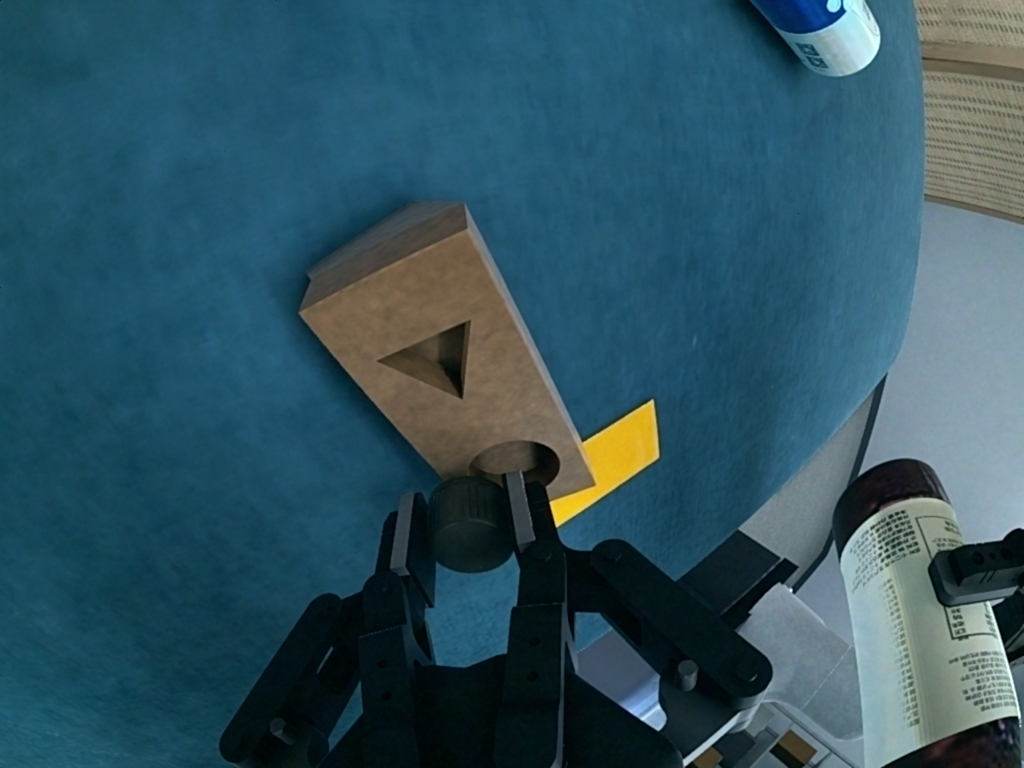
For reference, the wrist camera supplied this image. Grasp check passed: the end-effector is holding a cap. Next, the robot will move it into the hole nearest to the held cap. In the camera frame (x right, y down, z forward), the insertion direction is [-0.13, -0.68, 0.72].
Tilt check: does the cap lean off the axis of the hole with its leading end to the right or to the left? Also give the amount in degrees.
1.4° right

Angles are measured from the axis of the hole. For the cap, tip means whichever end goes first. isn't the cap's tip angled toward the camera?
no

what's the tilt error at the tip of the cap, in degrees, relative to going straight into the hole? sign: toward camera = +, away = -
-11.1°
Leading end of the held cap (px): (469, 506)
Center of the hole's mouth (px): (514, 471)
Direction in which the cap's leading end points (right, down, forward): [-0.10, -0.53, 0.84]
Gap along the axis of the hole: 12 mm
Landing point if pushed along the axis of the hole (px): (466, 479)
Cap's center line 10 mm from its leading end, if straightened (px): (471, 530)
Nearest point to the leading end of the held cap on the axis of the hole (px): (519, 498)
